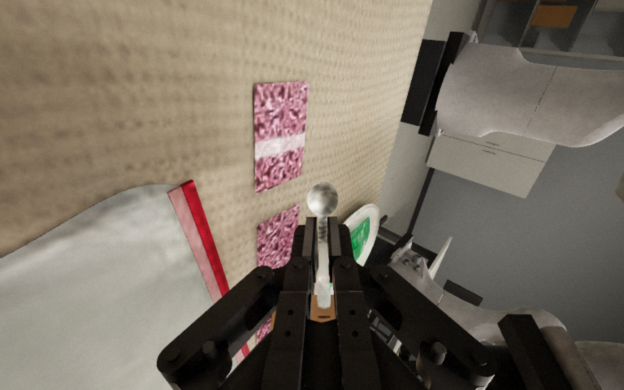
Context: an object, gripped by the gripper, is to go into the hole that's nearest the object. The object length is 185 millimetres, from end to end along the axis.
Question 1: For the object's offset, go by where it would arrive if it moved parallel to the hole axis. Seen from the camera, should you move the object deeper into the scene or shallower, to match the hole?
Deeper

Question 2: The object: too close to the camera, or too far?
Too close

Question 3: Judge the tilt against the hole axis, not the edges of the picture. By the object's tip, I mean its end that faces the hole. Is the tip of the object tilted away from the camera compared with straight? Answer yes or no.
yes

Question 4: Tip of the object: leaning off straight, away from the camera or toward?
Away
